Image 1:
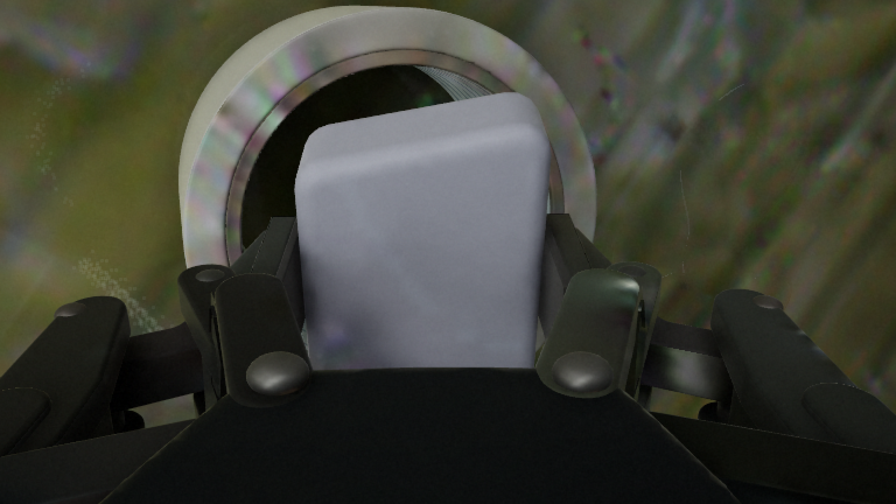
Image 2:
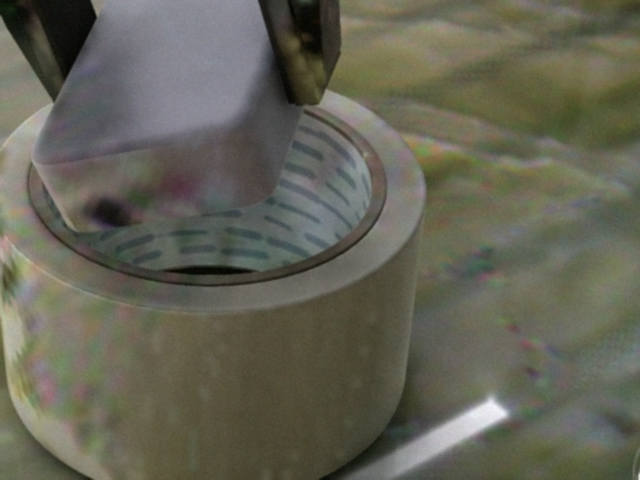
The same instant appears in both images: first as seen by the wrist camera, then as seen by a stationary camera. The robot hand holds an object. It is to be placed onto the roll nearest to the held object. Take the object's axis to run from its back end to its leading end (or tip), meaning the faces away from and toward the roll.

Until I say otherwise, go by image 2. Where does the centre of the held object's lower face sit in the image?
(209, 118)

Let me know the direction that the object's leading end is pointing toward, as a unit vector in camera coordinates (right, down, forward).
[0.26, 0.67, 0.69]

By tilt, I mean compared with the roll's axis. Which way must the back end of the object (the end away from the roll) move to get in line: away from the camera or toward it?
Away from the camera

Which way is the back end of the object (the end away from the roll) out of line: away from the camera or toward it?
Toward it

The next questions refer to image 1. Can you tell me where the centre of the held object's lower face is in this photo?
(422, 246)

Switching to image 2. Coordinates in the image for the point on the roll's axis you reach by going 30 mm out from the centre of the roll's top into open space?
(210, 58)

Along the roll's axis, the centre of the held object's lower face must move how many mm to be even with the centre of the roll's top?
15.3 mm

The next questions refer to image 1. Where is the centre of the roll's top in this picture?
(404, 227)

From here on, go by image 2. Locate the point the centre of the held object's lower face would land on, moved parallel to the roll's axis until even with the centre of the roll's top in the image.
(208, 175)

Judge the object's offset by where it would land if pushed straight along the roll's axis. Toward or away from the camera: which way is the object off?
Toward the camera

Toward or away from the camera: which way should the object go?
Away from the camera

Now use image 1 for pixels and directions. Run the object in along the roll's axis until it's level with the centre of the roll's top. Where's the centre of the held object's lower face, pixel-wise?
(404, 230)

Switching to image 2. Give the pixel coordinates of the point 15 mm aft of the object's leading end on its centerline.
(187, 66)

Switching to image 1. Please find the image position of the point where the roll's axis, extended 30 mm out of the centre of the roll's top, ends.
(441, 262)

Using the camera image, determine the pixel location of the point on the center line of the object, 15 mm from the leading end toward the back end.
(423, 282)

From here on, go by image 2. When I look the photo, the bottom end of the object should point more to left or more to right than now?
left

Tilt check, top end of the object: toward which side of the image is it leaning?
Left

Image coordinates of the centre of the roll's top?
(209, 174)

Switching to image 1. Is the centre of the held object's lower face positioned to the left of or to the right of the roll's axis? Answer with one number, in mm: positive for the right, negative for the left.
0.0
